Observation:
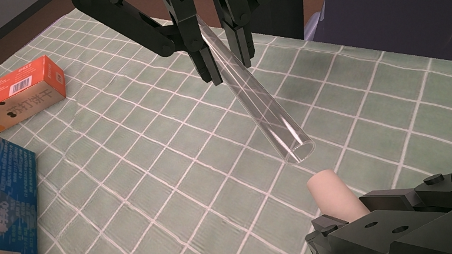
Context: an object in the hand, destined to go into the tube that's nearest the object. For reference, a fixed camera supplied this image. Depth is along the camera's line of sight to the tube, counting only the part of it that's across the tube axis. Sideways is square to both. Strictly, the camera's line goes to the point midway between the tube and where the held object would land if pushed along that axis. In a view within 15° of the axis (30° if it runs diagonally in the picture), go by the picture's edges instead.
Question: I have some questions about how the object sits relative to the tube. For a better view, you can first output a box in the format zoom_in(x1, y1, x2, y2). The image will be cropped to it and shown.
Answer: zoom_in(230, 100, 360, 230)
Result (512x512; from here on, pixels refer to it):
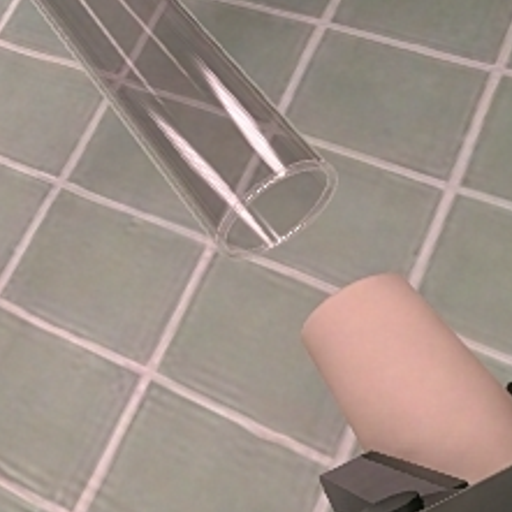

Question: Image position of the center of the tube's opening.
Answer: [279, 215]

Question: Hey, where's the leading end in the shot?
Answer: [351, 309]

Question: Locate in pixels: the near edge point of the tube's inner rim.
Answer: [262, 194]

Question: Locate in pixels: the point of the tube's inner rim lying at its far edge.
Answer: [295, 234]

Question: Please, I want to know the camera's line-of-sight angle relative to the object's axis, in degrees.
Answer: 68

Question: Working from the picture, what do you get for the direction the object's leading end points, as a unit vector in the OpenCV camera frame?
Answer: [-0.33, -0.67, 0.67]

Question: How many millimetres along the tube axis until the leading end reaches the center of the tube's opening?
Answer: 16 mm

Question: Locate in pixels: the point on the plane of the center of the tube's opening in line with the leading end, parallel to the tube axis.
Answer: [276, 217]

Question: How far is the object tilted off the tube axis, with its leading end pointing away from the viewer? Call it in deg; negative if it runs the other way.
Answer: 4

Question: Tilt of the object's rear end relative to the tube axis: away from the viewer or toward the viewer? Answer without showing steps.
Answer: toward

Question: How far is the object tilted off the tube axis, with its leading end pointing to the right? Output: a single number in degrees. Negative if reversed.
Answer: 4

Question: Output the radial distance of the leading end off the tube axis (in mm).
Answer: 1
